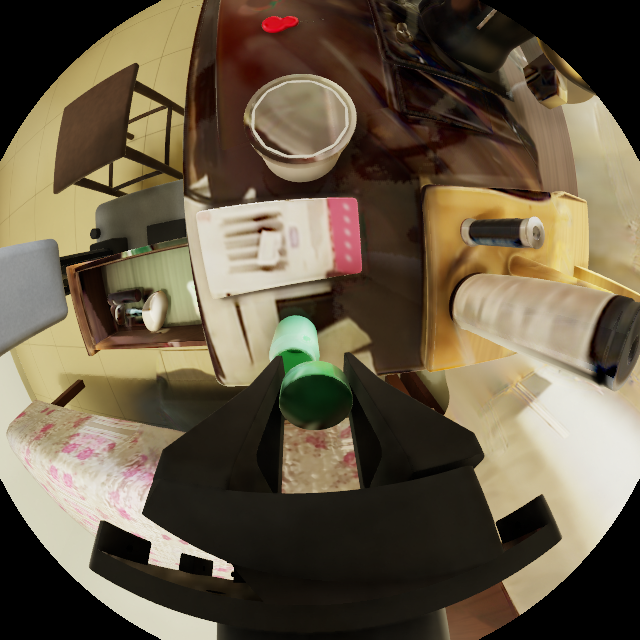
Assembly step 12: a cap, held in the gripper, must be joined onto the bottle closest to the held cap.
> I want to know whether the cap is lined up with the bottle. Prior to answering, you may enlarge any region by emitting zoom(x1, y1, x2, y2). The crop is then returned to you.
zoom(250, 290, 410, 450)
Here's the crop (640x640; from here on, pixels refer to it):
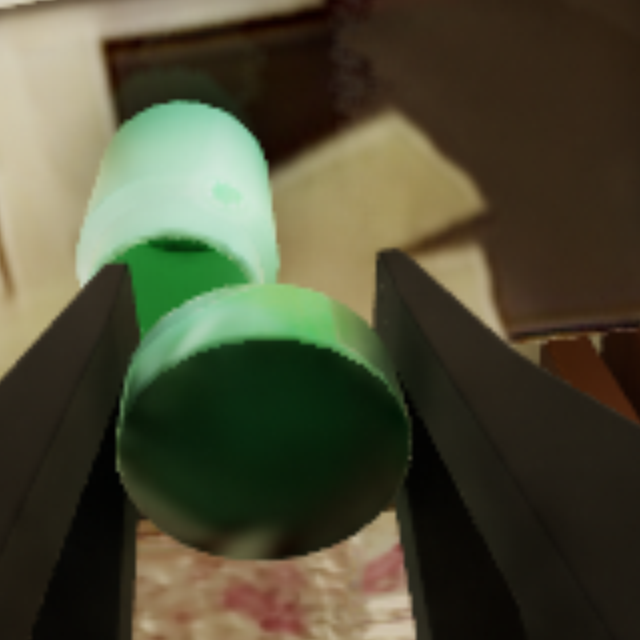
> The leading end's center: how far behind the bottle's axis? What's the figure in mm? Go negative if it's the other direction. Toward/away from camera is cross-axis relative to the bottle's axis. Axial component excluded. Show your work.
Leading end at (260, 398), bottle at (173, 312)
Gap along the axis ≈ 27.7 mm
Pushed straight on, it lands at (251, 277)
Its miss has a component of 35.4 px toward the viewer
Scale that way ≈ 6.48 px/mm
Offset = 35.4 / 6.48 = 5.5 mm
Final answer: -5.5
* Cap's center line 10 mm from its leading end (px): (264, 456)
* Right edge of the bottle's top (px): (266, 312)
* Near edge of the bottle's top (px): (172, 228)
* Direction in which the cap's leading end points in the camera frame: [-0.06, -0.34, 0.94]
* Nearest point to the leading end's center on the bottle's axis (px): (165, 437)
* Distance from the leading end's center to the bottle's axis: 11.7 mm
